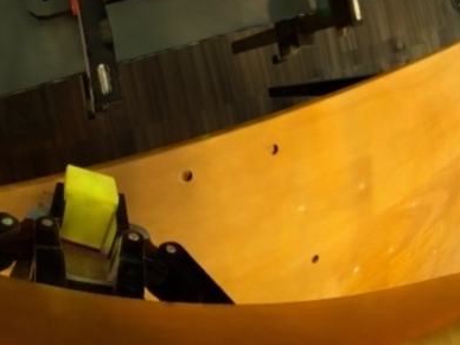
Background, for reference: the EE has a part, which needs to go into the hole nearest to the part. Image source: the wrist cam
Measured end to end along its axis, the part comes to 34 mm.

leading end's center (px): x=78, y=228
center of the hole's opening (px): x=83, y=232
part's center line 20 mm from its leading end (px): x=85, y=203
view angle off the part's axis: 49°
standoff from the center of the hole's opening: 0.5 cm
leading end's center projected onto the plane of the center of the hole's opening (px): x=77, y=234
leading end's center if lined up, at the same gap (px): x=85, y=226
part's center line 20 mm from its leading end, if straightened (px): x=85, y=203
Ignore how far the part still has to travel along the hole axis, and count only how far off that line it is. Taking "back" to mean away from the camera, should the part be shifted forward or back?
back
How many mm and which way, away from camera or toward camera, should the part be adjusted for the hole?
4 mm away from the camera.
